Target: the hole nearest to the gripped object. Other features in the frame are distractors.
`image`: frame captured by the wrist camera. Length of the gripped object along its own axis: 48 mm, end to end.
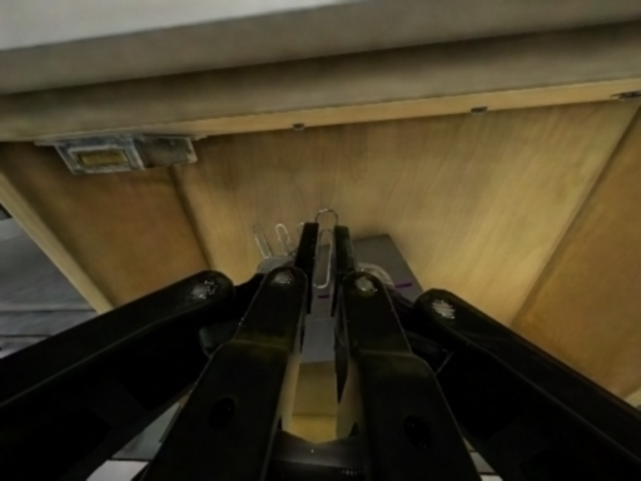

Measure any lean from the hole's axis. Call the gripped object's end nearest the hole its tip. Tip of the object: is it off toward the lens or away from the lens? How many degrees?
Away from the lens, 4°
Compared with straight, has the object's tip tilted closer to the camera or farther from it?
Farther from the camera.
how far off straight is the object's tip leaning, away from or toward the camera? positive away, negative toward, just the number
+4°
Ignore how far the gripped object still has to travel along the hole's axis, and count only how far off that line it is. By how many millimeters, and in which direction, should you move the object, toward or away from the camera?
7 mm away from the camera
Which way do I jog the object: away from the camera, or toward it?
away
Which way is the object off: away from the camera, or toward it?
toward
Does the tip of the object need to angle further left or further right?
Further right
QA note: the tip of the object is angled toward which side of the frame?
Left
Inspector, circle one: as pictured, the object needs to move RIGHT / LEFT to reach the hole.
Right
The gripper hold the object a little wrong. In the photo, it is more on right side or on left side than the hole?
Left side
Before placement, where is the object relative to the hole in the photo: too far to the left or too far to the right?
It's too far to the left.
